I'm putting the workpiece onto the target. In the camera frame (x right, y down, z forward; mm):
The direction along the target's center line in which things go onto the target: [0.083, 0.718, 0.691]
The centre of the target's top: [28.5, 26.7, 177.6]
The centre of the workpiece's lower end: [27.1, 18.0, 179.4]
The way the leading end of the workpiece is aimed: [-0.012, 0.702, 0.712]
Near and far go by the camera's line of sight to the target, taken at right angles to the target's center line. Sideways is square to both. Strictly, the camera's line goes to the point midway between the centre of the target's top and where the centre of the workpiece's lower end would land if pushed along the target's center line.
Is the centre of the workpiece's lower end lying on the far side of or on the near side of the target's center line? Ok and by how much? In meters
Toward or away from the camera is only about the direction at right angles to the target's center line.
Far side, 0.0072 m

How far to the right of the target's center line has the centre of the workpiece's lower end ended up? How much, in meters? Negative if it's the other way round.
-0.0020

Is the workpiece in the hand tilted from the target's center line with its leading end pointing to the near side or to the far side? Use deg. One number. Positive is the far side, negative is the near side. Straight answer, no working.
1

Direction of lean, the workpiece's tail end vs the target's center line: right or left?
Right
